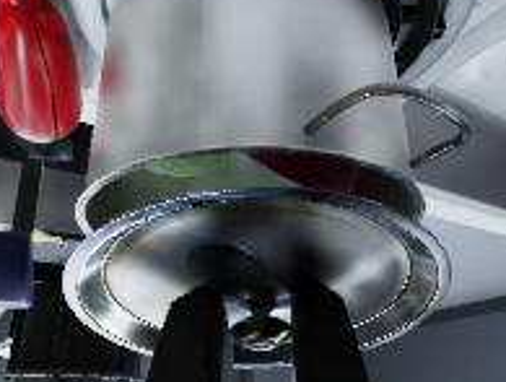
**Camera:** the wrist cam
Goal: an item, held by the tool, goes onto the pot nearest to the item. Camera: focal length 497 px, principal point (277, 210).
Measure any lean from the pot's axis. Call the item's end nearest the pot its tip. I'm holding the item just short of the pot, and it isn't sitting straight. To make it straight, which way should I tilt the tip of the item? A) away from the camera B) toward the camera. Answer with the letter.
B
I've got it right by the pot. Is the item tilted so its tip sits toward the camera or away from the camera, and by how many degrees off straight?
Tip away from the camera, 14.4°
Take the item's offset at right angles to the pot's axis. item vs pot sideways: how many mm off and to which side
1.5 mm, right
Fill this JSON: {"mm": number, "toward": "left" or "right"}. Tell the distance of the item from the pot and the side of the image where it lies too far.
{"mm": 1.5, "toward": "right"}
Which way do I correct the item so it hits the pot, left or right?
left
